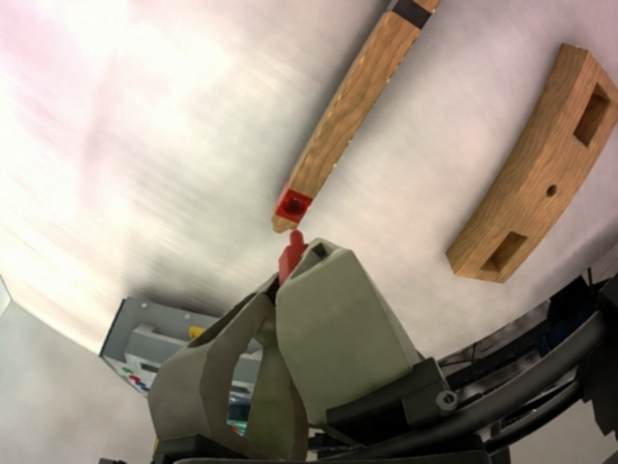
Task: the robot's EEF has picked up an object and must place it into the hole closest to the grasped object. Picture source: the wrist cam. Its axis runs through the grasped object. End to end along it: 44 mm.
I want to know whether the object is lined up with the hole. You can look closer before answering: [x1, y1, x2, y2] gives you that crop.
[230, 170, 340, 280]
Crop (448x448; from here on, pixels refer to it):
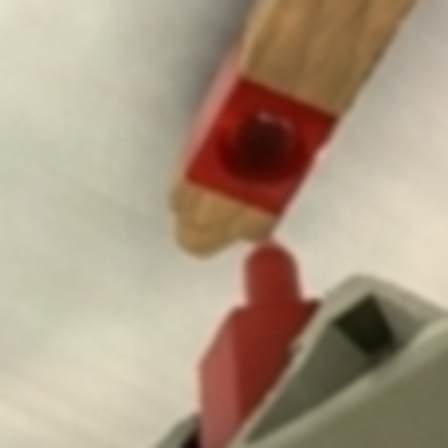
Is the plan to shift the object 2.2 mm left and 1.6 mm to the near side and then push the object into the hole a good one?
No. Swing the object's rear end 7° left and 7° to the far side, pivoting on its leading end. Then make that move, and push it straight in.
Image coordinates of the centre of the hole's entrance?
(261, 150)
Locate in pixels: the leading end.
(267, 247)
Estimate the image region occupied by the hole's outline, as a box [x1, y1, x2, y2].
[220, 116, 302, 182]
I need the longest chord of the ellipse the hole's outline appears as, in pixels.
82 px
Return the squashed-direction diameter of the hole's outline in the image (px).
66 px
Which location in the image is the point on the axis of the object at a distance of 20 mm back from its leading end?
(280, 346)
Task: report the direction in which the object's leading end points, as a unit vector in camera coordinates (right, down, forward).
[-0.11, -0.56, 0.82]
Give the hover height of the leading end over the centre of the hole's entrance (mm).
18.8 mm
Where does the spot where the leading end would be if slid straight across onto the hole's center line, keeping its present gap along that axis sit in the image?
(251, 236)
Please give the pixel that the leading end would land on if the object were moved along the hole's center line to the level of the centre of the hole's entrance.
(275, 160)
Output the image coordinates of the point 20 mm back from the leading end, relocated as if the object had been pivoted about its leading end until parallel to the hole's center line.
(256, 361)
